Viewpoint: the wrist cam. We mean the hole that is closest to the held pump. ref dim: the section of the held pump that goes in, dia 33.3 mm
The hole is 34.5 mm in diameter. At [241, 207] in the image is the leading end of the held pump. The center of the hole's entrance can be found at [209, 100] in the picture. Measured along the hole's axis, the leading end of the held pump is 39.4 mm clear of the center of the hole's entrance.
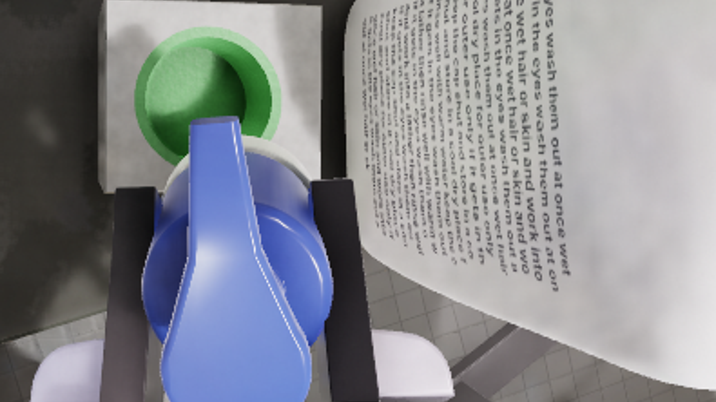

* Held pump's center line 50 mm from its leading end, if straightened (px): [323, 253]

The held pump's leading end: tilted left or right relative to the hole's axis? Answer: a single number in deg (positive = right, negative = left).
14
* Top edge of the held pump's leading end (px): [241, 132]
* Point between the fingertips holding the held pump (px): [235, 196]

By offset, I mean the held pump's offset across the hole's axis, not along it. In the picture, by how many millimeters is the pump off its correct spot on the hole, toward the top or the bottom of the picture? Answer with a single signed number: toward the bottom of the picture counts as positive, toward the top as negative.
+23.6 mm

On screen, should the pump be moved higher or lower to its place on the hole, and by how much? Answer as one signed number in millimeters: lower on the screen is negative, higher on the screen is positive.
+23.6 mm

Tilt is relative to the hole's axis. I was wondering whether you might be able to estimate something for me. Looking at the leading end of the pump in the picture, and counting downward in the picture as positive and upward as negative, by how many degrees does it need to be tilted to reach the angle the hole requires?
+13°

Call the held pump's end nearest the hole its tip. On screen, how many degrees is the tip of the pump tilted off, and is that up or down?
13°, up
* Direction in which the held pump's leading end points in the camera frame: [0.03, -0.24, 0.97]
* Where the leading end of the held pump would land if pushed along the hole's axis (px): [205, 188]
